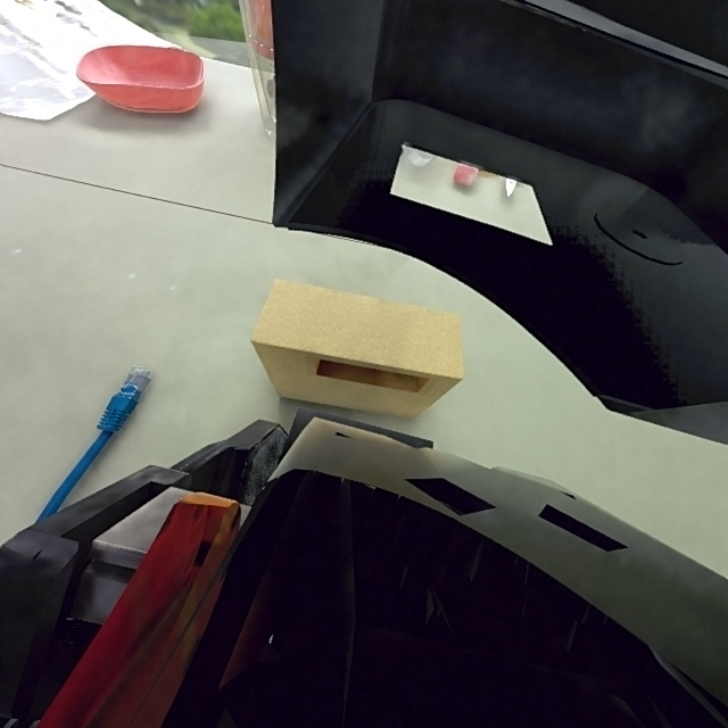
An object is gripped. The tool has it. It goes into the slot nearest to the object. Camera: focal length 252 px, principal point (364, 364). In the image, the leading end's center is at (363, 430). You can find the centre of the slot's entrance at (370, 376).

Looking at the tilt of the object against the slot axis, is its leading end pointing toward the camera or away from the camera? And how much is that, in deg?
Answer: away, 4°
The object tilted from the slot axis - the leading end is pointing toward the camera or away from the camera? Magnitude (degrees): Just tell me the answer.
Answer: away, 4°
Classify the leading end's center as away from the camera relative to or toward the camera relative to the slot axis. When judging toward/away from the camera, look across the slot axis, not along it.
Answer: toward
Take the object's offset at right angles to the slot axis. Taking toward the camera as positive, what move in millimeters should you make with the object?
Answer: -9.3 mm
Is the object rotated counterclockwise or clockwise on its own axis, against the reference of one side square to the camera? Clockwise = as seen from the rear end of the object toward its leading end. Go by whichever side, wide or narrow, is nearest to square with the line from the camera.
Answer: clockwise
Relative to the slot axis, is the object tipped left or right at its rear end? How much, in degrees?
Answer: left, 4°
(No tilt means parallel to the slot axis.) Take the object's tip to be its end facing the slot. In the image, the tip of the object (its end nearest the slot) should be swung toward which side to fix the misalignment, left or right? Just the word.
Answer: left
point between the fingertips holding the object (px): (355, 457)
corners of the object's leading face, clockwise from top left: (298, 405), (434, 441), (417, 451), (299, 420)
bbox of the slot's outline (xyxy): [314, 358, 430, 392]
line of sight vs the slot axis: 65°
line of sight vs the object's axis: 72°
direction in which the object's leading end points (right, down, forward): [0.20, -0.82, 0.54]
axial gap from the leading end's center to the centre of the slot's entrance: 29.9 mm
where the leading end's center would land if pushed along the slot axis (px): (371, 368)
